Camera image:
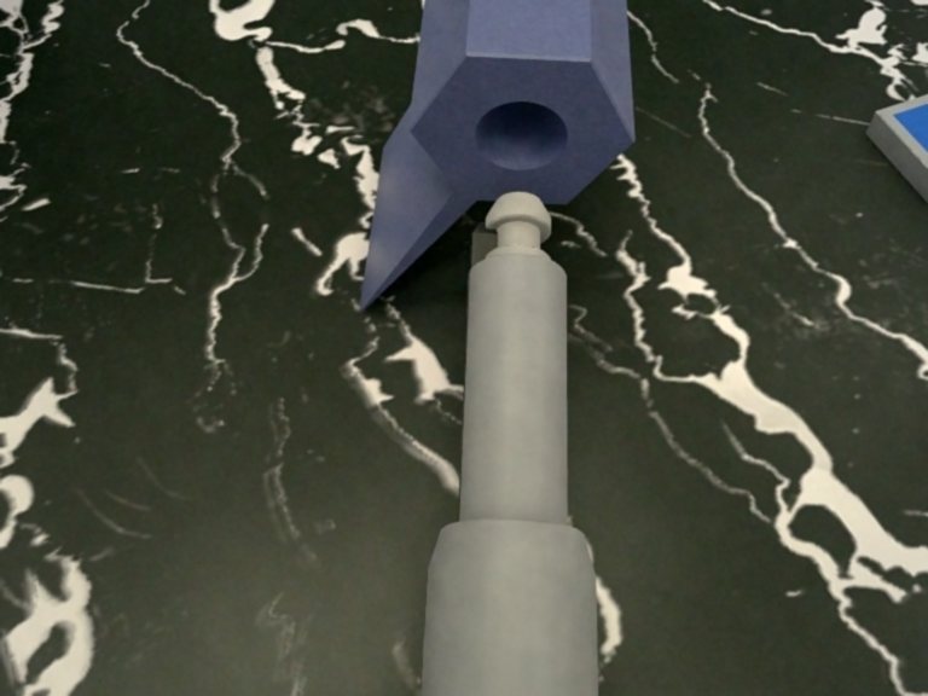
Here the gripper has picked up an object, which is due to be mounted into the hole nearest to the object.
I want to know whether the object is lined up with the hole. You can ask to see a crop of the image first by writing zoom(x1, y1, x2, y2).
zoom(300, 80, 810, 590)
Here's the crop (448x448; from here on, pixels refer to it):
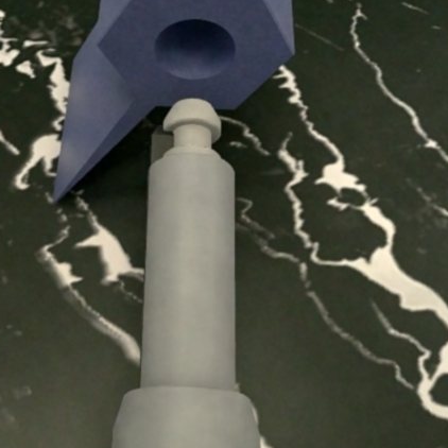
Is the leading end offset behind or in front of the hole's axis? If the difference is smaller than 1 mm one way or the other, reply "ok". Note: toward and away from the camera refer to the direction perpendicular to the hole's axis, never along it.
ok
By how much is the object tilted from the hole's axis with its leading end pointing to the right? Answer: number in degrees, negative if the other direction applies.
-0.7
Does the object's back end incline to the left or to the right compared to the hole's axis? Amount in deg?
0.7 degrees right
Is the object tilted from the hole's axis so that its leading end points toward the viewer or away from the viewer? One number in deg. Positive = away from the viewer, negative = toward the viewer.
-9.2
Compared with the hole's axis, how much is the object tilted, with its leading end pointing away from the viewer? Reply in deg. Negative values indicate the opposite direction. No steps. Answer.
-9.2
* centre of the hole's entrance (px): [194, 50]
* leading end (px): [192, 108]
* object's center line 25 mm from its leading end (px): [190, 226]
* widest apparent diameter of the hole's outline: 82 px
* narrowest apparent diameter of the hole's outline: 60 px
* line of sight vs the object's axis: 57.7 degrees
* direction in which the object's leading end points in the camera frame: [0.04, -0.92, 0.39]
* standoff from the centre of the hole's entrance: 15.4 mm
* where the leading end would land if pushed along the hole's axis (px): [194, 51]
